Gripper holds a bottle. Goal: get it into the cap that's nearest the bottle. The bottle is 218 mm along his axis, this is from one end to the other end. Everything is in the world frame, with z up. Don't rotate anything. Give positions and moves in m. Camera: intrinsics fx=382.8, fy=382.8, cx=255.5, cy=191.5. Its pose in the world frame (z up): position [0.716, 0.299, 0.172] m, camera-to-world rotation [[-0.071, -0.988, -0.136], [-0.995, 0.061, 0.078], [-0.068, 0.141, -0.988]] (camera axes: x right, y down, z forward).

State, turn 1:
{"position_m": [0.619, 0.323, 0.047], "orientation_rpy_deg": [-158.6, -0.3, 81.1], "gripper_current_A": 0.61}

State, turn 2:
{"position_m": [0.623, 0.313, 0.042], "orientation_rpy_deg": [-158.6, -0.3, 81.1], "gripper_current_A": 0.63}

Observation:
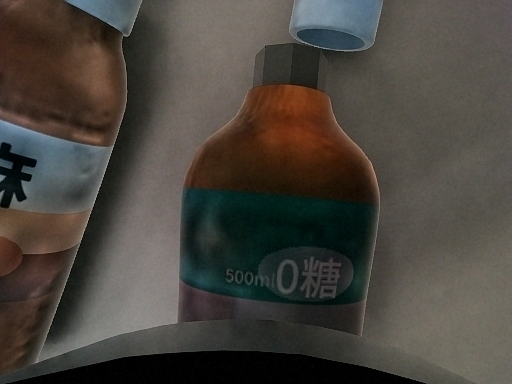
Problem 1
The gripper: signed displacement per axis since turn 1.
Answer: [0.004, -0.010, -0.005]

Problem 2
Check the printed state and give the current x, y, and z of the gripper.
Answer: [0.623, 0.313, 0.042]

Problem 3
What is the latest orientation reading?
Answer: [-158.6, -0.3, 81.1]
